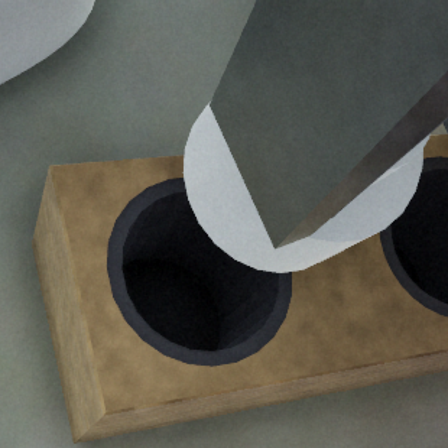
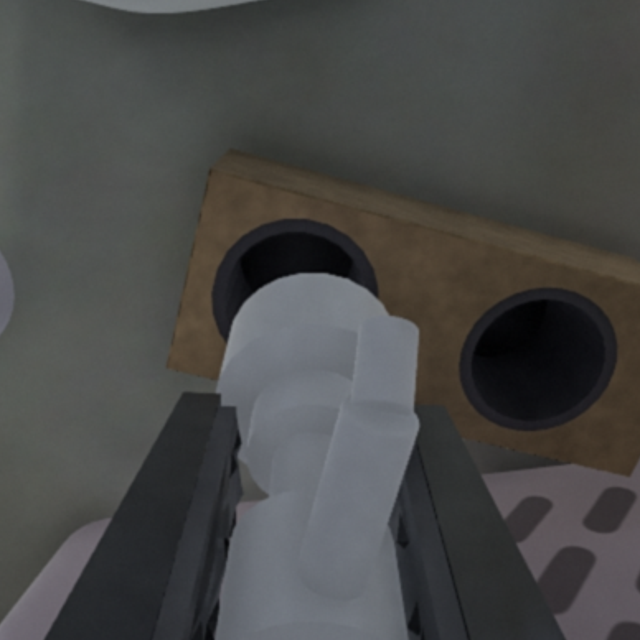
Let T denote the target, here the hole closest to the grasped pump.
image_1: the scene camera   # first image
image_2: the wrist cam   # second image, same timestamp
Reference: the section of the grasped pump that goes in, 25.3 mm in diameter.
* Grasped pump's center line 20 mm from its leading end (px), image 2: (314, 429)
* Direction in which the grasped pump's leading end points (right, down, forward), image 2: [-0.01, -0.40, 0.92]
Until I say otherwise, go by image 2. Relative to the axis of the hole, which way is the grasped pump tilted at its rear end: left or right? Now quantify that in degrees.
0°
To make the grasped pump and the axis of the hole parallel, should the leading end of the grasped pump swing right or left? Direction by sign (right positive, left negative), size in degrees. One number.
0
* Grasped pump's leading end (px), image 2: (312, 348)
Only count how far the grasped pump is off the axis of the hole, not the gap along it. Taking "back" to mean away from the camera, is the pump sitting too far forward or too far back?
too far forward
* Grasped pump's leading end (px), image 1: (272, 180)
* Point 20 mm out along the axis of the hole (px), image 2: (293, 344)
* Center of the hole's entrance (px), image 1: (202, 269)
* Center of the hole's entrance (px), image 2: (295, 301)
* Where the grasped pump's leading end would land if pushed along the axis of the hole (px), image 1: (211, 252)
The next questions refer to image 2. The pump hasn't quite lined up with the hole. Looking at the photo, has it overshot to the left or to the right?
It has overshot to the right.
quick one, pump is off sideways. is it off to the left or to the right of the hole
to the right
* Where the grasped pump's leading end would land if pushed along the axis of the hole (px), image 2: (310, 291)
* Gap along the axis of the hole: 26.1 mm
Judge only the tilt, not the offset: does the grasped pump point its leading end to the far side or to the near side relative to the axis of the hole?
Near side
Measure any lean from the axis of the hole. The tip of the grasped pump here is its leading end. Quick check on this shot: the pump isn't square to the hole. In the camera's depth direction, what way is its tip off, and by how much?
Toward the camera, 5°
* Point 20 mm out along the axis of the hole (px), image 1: (245, 220)
